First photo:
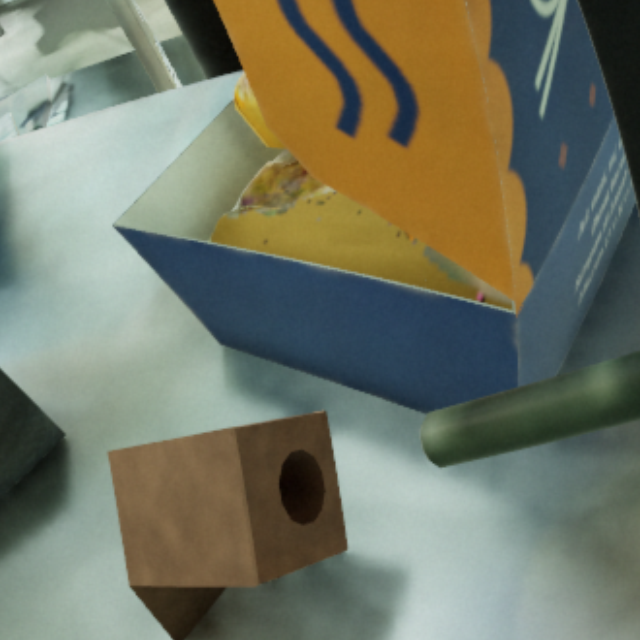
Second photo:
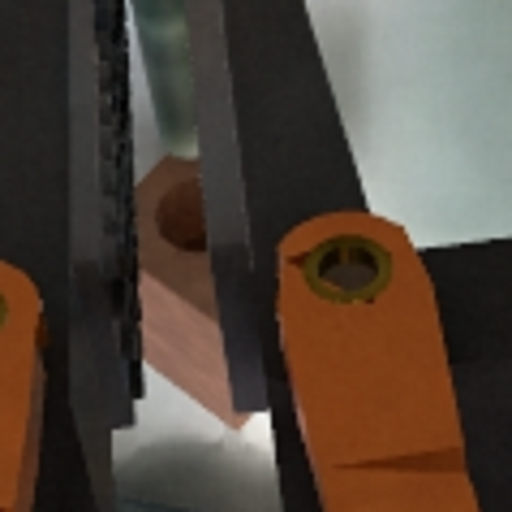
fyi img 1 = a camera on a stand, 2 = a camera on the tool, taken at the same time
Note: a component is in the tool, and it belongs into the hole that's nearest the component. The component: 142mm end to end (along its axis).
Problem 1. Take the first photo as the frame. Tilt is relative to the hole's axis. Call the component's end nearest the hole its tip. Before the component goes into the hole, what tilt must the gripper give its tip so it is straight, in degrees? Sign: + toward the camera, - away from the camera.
+2°
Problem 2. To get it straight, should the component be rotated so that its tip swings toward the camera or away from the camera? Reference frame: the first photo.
Toward the camera
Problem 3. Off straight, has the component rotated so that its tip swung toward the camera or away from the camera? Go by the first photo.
Away from the camera
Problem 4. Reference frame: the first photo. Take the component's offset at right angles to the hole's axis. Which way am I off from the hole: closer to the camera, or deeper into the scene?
Closer to the camera.
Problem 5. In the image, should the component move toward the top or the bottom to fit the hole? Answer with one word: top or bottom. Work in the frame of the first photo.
bottom
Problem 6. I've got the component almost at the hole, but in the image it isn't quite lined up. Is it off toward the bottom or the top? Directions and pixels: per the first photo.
top
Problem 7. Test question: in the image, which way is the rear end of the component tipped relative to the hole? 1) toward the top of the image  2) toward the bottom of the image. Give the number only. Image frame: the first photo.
1
